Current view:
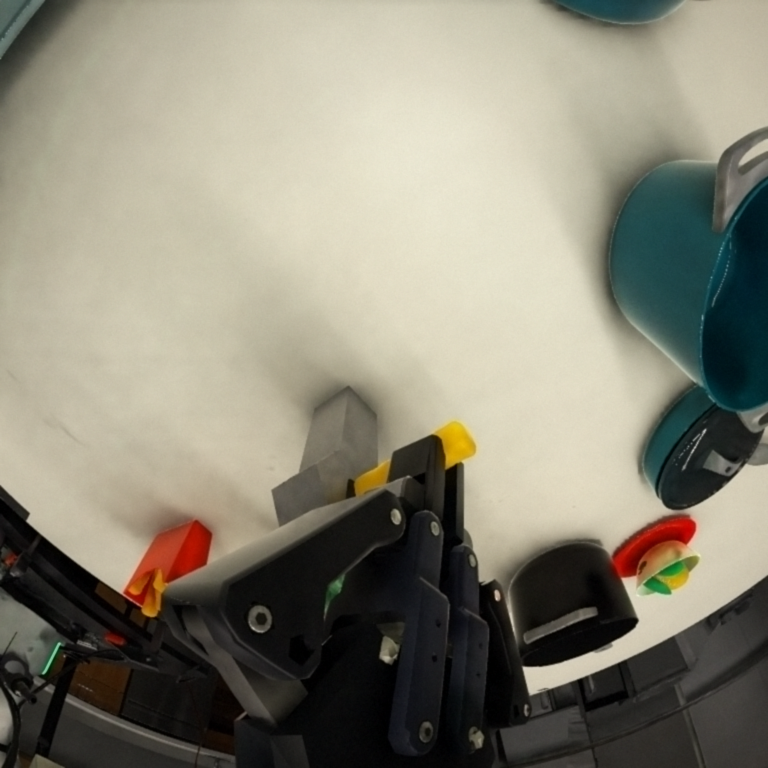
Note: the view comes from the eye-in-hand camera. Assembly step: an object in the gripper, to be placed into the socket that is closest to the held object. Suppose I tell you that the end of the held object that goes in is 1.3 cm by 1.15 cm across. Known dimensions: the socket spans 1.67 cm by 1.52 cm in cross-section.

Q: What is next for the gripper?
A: Twist the object 17.0 degrees clockwise, as seen from its back end. Then slide it straight in.
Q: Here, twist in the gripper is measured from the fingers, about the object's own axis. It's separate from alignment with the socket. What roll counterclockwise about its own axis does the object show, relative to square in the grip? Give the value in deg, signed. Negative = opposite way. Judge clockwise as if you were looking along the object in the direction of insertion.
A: 18.2
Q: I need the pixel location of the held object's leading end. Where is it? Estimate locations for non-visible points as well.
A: (360, 496)
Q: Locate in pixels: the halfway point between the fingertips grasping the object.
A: (430, 456)
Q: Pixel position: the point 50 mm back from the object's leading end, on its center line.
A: (463, 437)
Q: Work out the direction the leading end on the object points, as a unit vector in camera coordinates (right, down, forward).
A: [-0.79, 0.54, 0.29]
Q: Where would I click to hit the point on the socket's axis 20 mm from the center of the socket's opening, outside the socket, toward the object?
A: (396, 478)
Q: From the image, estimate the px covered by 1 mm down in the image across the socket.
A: 2.4
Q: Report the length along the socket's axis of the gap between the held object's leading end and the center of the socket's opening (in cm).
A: 0.16 cm
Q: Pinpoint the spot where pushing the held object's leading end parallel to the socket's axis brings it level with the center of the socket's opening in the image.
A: (357, 498)
